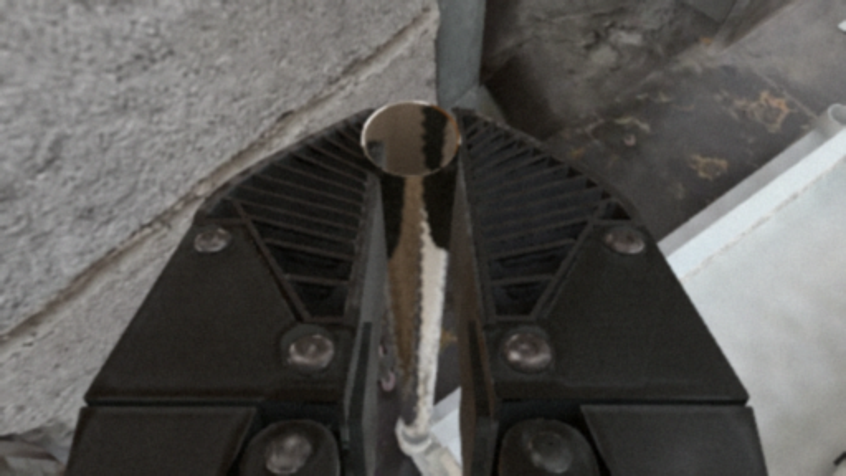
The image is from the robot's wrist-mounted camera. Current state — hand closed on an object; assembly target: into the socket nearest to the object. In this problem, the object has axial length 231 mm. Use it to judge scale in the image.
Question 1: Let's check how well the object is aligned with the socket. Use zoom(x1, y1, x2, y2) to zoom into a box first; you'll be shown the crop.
zoom(310, 306, 480, 476)
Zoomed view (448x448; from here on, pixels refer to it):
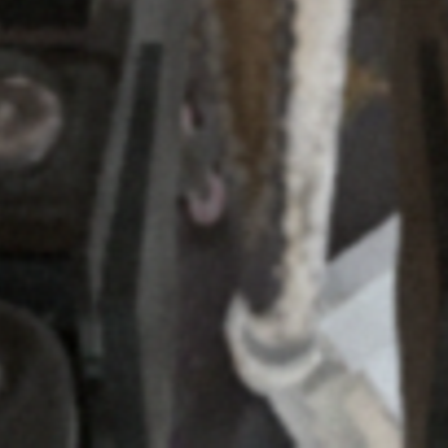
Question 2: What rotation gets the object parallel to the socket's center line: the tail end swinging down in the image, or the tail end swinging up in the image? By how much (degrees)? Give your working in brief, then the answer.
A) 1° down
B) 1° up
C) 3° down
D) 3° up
Leading end at x=280, y=307
50 mm back along its center line: x=279, y=251
If it were straight, that would be at x=282, y=269
The difference has a component of 17.4 px up in the image
At about 6.06 px/mm, that's 17.4 / 6.06 = 2.9 mm
Its tail end leans asin(2.9 / 50) = 3° that way, so its leading end points down in the image
Final answer: C
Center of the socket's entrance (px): x=276, y=323
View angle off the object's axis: 10°
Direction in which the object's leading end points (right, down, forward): [-0.01, 0.49, 0.87]
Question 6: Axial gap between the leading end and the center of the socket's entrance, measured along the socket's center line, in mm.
Unclear when looking along the axis: roughly 0 to 27 mm. A side view would settle it.
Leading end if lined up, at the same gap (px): x=276, y=321
